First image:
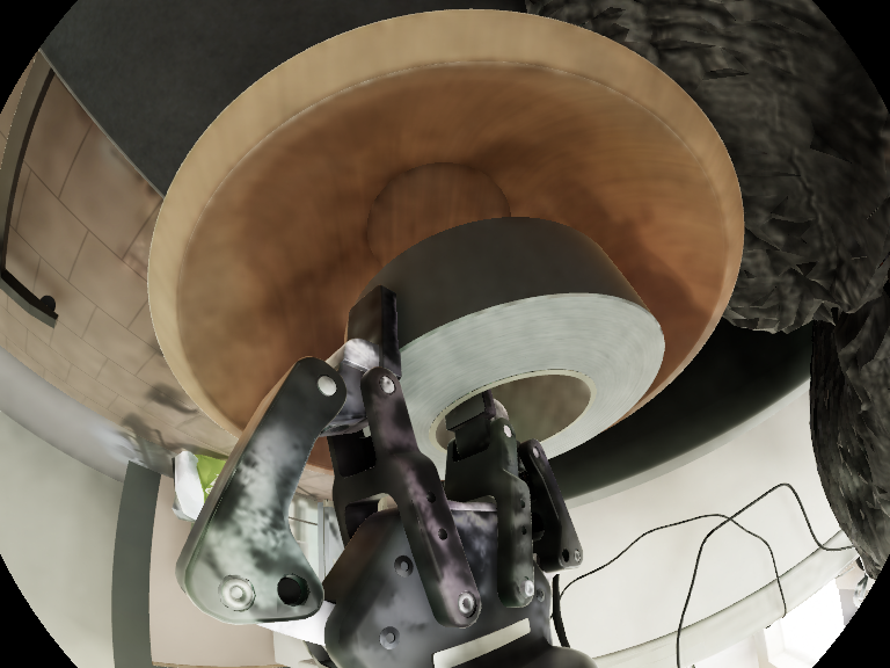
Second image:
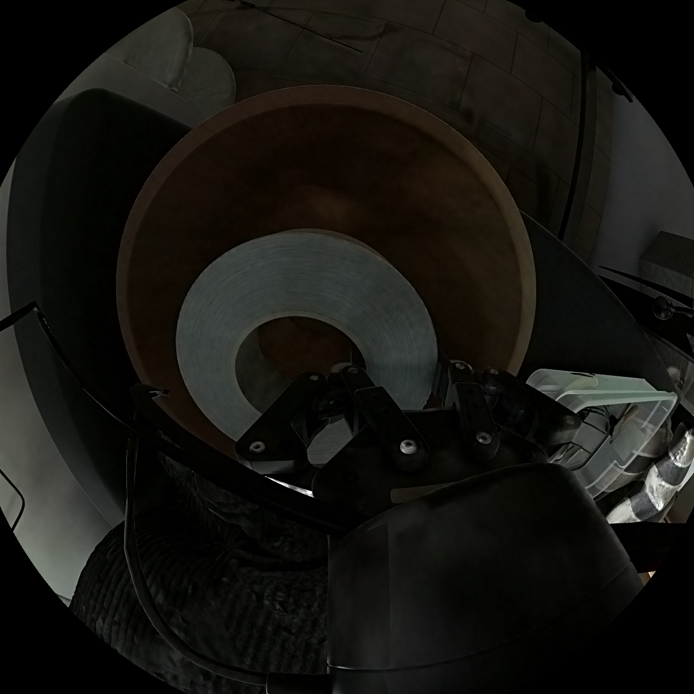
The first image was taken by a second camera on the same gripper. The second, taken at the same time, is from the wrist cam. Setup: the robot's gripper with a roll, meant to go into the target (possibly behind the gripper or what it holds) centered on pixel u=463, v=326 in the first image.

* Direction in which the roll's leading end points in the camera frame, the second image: [-0.02, -0.47, 0.88]
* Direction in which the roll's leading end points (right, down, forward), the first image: [-0.16, -0.73, 0.66]
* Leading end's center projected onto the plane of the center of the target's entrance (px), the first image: (484, 321)
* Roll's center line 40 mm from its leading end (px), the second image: (301, 371)
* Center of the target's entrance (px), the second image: (318, 318)
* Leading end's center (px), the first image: (490, 344)
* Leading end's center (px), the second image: (308, 340)
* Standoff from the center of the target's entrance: 17.8 mm
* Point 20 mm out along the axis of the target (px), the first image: (470, 353)
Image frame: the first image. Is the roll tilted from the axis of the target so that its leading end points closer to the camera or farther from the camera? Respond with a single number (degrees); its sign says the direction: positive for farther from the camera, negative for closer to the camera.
1
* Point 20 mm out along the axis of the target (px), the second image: (316, 328)
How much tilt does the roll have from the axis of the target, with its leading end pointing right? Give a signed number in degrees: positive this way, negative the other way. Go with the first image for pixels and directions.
-1
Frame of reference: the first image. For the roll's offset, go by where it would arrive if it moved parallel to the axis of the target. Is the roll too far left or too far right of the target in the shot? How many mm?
Right, 12.1 mm
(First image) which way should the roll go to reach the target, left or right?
left
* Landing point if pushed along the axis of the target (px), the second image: (311, 331)
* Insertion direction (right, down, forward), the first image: [-0.14, -0.75, 0.64]
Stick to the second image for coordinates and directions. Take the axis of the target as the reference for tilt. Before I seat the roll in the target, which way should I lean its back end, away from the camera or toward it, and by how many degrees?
Toward the camera, by 2 degrees.
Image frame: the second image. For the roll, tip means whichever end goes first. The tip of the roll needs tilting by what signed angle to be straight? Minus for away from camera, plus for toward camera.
-2°
